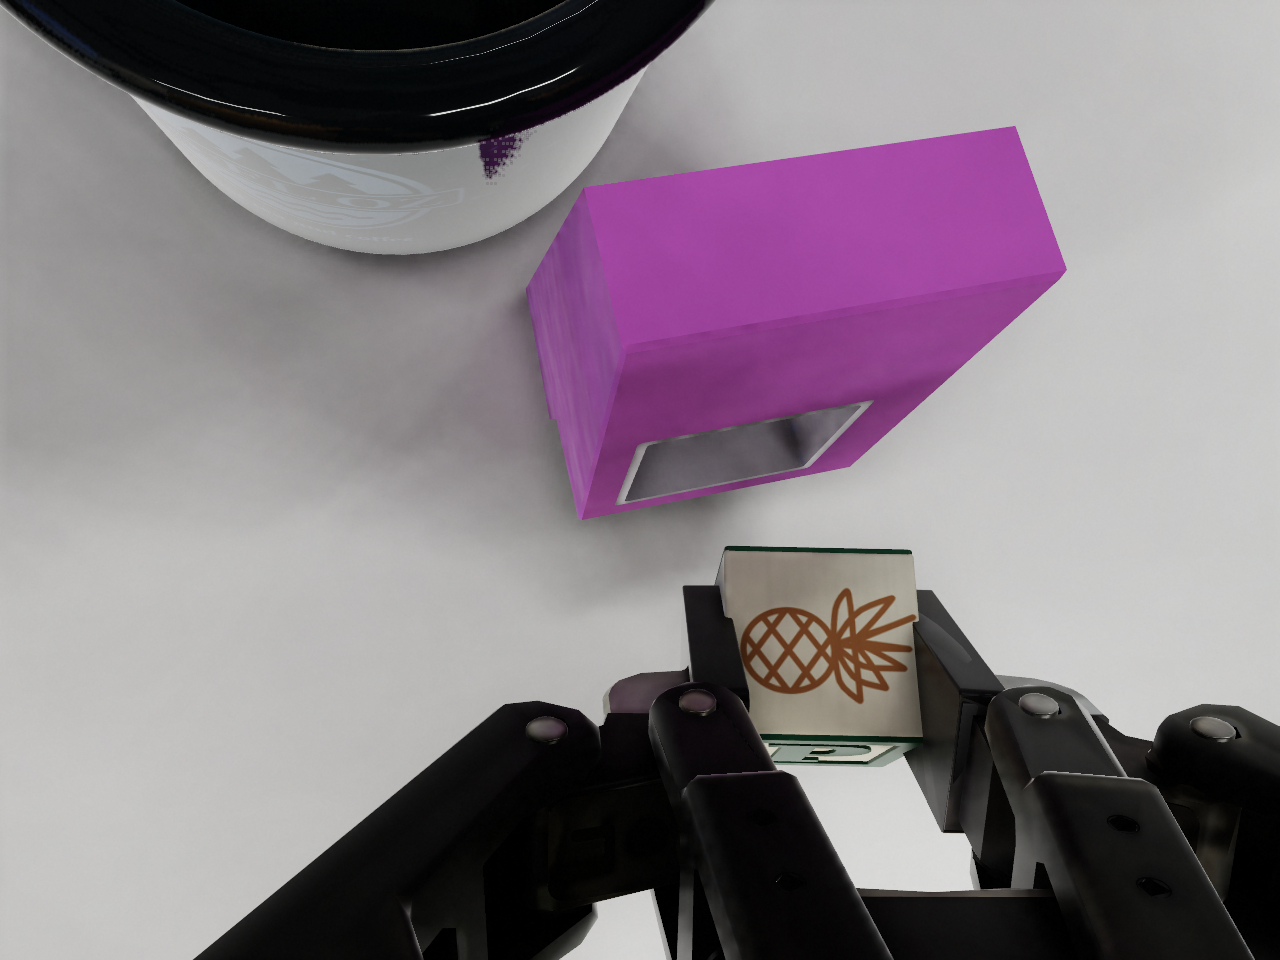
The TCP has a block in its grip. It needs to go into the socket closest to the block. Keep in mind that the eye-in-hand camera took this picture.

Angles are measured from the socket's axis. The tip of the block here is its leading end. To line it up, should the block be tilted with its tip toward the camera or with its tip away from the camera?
Tilt it 10.7° with its tip toward the camera.
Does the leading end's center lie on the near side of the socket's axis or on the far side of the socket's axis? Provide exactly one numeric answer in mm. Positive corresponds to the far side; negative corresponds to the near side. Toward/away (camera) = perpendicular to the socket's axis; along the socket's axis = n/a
10.3
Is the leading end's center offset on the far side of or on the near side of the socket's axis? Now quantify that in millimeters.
far side, 10.3 mm
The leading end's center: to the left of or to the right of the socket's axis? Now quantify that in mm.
right, 6.2 mm
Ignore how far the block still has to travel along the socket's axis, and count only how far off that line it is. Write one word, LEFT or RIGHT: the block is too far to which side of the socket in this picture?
RIGHT
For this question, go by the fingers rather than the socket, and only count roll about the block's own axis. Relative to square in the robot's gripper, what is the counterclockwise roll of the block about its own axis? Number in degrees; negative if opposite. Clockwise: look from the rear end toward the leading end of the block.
0.3
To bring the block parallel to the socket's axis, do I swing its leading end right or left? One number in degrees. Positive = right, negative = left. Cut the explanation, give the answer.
-12.3
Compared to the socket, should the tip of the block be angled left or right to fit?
Left.
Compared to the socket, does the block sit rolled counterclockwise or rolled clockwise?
counterclockwise
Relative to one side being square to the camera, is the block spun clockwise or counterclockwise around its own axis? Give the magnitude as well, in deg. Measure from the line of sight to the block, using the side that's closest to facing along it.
clockwise, 9.7°
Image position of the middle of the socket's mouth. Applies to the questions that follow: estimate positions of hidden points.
(734, 457)
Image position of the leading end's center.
(804, 574)
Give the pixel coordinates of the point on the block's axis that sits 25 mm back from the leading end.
(810, 725)
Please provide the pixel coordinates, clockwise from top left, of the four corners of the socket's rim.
(647, 445), (862, 404), (803, 466), (624, 501)
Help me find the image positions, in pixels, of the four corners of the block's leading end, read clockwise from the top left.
(724, 545), (913, 549), (872, 600), (710, 596)
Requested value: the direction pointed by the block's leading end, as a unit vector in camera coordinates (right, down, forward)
[0.02, -0.93, 0.38]
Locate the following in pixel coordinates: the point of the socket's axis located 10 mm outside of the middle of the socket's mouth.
(749, 515)
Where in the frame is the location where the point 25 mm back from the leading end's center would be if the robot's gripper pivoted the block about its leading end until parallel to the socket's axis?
(844, 723)
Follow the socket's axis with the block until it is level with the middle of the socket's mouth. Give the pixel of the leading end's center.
(773, 461)
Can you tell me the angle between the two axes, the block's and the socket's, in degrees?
16.2°
